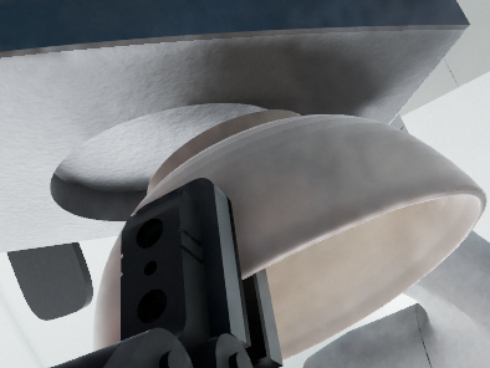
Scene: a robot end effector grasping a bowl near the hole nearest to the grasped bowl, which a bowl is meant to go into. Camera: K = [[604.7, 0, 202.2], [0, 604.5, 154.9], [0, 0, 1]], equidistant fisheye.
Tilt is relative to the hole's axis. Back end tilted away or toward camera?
toward
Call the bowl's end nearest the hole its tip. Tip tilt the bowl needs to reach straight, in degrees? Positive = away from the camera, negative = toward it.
-5°
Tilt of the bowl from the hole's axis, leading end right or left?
Left
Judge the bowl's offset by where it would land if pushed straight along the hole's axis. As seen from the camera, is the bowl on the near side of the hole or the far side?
near
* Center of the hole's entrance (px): [171, 170]
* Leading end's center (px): [230, 168]
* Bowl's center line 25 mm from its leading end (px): [264, 234]
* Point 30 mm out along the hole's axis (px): [193, 255]
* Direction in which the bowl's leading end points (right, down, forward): [-0.38, -0.78, 0.50]
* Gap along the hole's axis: 7 mm
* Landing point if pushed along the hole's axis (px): [224, 149]
